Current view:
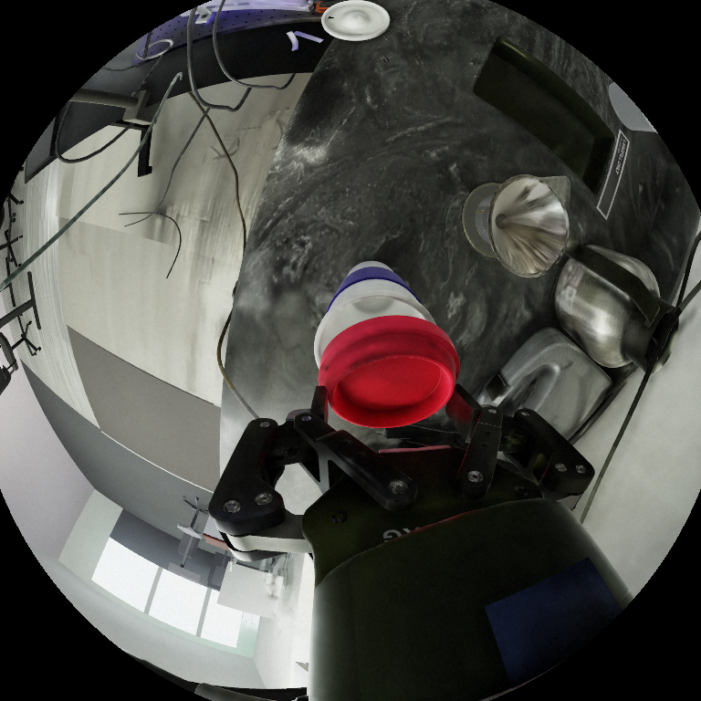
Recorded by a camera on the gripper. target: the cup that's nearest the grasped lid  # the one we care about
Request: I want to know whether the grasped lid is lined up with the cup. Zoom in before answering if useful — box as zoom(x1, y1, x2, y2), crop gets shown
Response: zoom(260, 220, 490, 450)
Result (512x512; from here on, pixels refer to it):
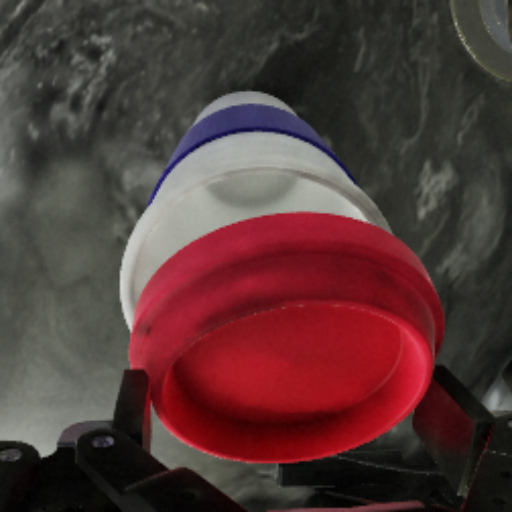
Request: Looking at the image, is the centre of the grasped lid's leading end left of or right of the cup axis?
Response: right
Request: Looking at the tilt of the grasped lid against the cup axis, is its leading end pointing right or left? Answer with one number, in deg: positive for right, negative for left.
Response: -1
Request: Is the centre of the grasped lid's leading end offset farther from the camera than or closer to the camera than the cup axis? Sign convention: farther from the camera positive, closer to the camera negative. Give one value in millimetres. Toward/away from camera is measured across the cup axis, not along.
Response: 5.0
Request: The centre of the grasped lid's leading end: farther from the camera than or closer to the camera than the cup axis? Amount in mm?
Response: farther, 5.0 mm
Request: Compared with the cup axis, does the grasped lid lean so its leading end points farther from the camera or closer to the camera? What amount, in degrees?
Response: closer, 15°
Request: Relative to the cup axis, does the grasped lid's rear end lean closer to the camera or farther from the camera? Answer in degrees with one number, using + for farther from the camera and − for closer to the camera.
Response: 15
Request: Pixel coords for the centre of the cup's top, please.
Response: (262, 298)
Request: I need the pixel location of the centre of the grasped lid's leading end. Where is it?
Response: (285, 333)
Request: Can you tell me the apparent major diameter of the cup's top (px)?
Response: 283 px
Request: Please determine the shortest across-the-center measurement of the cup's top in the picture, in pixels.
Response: 244 px
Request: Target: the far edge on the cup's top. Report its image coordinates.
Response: (275, 406)
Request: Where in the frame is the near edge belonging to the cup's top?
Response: (244, 161)
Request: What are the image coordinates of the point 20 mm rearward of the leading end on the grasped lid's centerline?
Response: (294, 388)
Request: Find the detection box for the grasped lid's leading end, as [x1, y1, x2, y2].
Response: [133, 211, 433, 415]
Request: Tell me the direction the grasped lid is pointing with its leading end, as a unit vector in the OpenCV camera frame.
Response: [-0.02, -0.71, 0.71]
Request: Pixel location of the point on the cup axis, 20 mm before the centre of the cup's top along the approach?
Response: (266, 335)
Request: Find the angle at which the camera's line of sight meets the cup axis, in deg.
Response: 31°
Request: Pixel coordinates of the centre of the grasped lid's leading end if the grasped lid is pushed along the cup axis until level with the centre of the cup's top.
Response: (282, 310)
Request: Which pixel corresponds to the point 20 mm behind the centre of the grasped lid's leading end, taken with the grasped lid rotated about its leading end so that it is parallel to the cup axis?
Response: (291, 375)
